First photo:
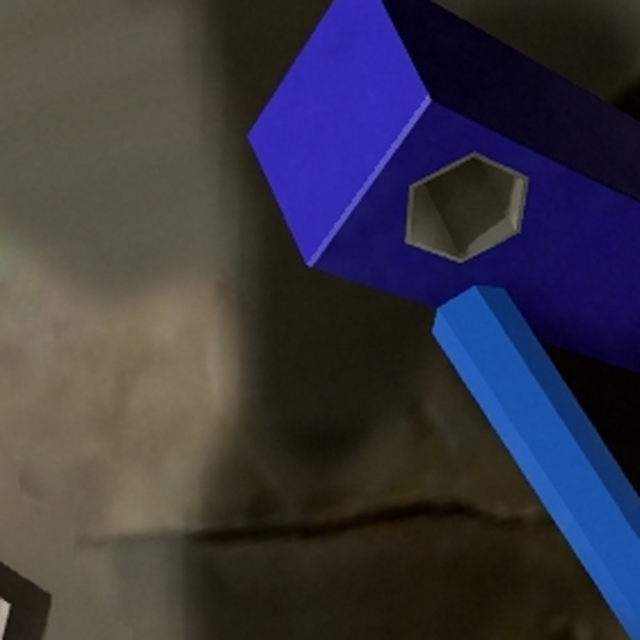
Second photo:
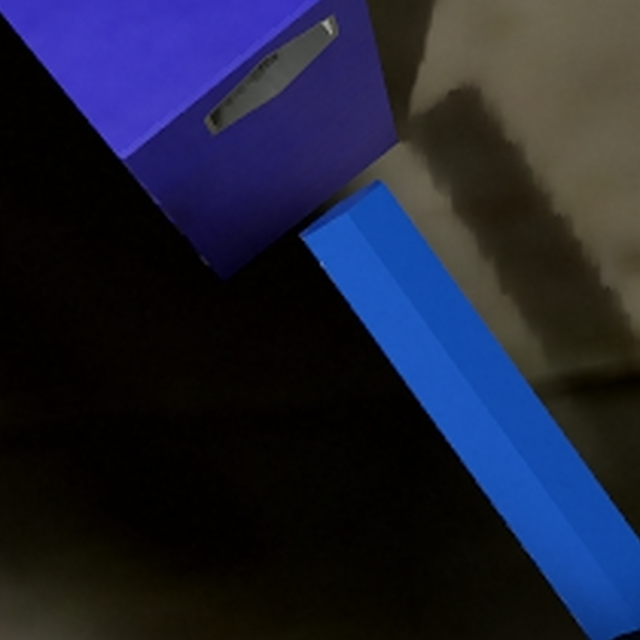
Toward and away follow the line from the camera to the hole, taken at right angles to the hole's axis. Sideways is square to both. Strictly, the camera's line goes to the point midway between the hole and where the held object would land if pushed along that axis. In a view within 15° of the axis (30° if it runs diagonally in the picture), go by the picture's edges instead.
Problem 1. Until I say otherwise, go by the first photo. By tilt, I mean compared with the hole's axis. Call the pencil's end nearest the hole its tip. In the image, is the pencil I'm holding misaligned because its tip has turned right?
No
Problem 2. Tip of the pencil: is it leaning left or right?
Left.
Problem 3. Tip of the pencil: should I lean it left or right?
Right.
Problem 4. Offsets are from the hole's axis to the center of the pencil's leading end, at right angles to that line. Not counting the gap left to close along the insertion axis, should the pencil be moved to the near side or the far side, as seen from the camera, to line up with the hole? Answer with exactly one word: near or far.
far
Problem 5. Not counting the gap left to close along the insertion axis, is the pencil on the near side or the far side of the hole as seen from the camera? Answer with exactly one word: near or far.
near
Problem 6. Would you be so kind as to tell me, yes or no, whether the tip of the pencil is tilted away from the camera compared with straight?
No
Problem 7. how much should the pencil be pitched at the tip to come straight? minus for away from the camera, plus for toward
-15°
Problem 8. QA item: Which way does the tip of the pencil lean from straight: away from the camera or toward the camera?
The tip leans 15° toward the camera.
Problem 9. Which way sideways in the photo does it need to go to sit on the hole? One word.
right
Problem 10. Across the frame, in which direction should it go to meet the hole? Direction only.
right
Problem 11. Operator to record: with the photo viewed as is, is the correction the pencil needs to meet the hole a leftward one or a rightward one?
Rightward
